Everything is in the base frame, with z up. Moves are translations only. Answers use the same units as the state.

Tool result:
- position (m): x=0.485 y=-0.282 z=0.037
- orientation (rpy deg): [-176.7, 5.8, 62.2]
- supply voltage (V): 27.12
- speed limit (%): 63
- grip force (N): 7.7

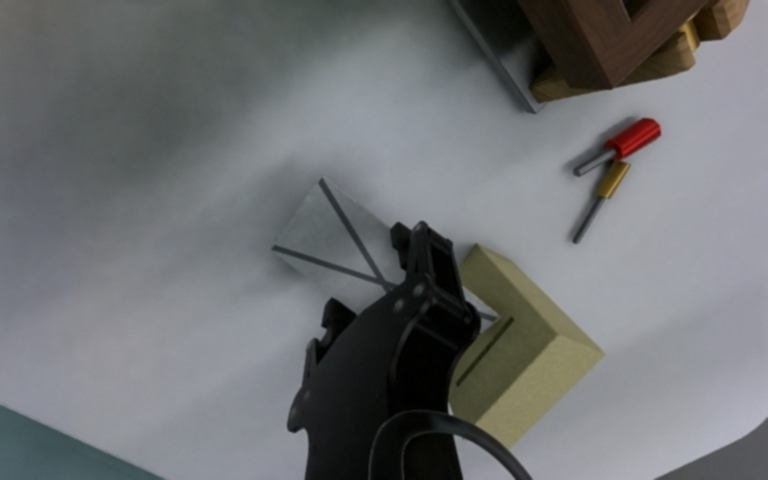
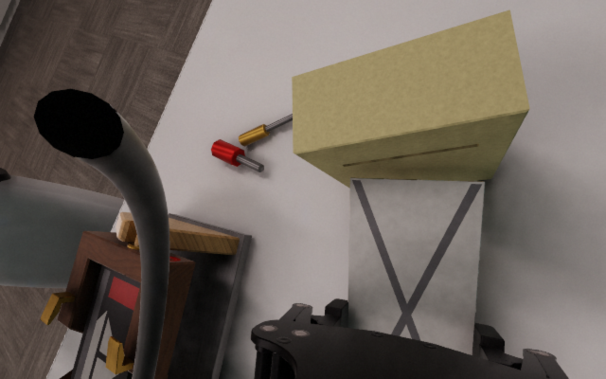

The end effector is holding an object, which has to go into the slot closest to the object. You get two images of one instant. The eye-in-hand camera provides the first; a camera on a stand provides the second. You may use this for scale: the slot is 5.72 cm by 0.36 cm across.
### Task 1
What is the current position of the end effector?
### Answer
x=0.485 y=-0.282 z=0.037
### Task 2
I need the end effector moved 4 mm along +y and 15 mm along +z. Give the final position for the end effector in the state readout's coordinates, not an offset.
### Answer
x=0.485 y=-0.278 z=0.052
